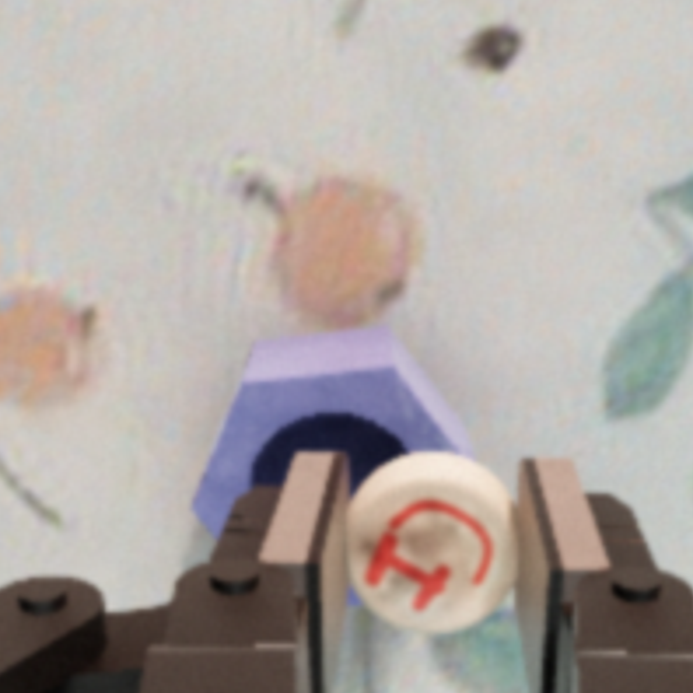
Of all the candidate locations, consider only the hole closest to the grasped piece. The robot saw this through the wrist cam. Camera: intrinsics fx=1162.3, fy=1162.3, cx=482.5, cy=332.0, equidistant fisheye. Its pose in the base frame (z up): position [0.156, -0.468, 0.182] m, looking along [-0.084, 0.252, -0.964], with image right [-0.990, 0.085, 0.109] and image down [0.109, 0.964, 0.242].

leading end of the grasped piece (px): (432, 528)
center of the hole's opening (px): (334, 495)
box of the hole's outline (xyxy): [247, 413, 420, 572]
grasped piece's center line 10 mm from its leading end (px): (432, 559)
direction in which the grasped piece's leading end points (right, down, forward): [-0.03, -0.24, 0.97]
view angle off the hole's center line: 22.0°
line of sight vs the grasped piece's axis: 23.7°
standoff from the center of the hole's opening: 12.5 mm
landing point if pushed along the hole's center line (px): (427, 494)
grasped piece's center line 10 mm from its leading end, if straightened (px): (438, 558)

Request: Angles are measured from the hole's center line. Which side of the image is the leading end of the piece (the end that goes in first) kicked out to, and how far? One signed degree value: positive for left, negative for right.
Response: -4.6°

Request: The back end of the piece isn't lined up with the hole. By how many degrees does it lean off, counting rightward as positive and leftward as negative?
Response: -4.6°

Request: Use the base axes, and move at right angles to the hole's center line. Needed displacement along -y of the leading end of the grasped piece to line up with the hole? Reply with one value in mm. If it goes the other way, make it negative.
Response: +1.5

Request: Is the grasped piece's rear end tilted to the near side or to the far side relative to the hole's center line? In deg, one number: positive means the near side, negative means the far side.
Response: +0.3

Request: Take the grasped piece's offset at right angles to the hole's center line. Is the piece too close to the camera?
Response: No.

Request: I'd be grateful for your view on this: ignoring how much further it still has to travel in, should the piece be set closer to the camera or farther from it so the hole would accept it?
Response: closer

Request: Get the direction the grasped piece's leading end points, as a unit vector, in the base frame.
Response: [-0.08, 0.01, -1.00]

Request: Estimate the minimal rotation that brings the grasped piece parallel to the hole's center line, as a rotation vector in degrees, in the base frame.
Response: [0, -5, 0]

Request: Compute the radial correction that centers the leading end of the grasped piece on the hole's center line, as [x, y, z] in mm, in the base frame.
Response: [13.6, -1.5, 0.0]
